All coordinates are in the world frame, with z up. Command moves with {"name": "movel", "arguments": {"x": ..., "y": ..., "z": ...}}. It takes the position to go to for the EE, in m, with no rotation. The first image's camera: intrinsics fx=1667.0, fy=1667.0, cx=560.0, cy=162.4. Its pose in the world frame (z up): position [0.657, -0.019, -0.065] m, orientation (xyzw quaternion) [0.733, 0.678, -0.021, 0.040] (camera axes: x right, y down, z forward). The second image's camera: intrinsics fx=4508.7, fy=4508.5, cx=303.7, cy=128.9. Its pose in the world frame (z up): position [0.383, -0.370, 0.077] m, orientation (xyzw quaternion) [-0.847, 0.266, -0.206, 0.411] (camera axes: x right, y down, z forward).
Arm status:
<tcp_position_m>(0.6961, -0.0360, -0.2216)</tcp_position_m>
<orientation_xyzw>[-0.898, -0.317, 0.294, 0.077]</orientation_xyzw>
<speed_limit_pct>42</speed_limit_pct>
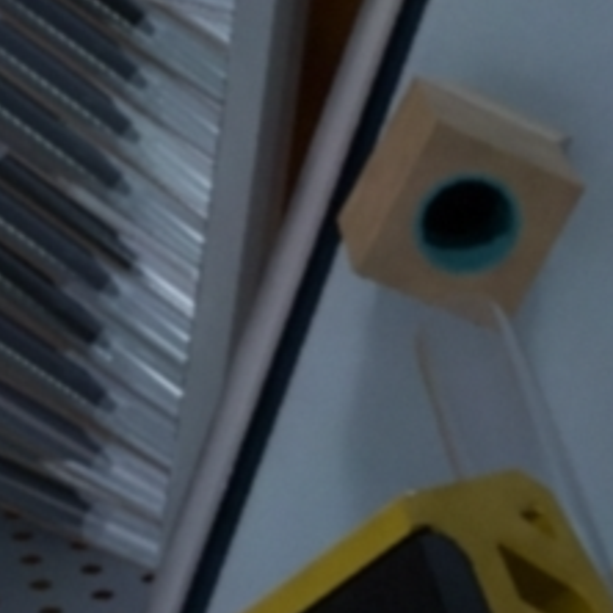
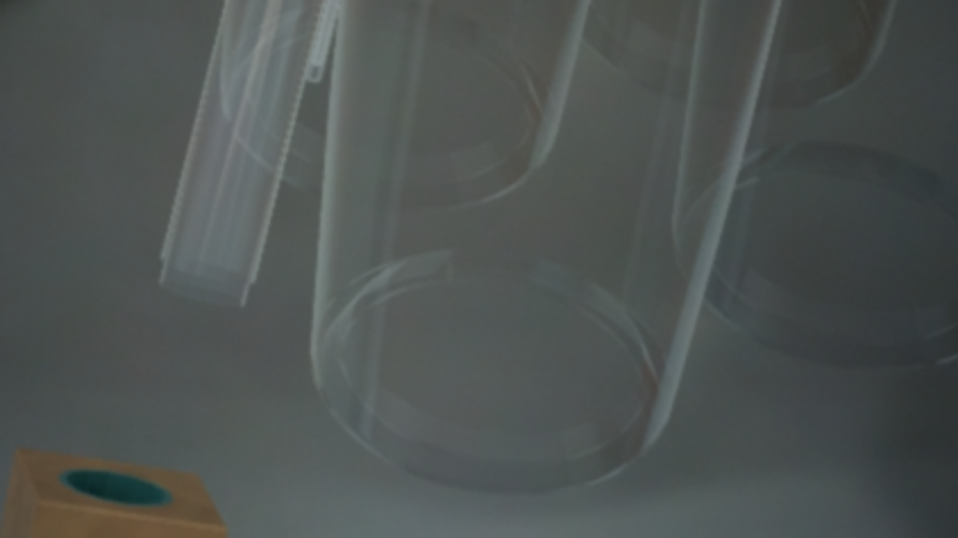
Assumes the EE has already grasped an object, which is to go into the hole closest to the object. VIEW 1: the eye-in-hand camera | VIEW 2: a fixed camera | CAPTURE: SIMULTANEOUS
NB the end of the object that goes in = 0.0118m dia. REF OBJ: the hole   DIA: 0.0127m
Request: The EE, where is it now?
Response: (0.6961, -0.0360, -0.2216)

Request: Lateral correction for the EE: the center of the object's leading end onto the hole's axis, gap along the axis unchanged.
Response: {"name": "movel", "arguments": {"x": 0.6936, "y": -0.0305, "z": -0.2224}}

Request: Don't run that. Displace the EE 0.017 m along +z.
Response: {"name": "movel", "arguments": {"x": 0.6961, "y": -0.0360, "z": -0.2046}}
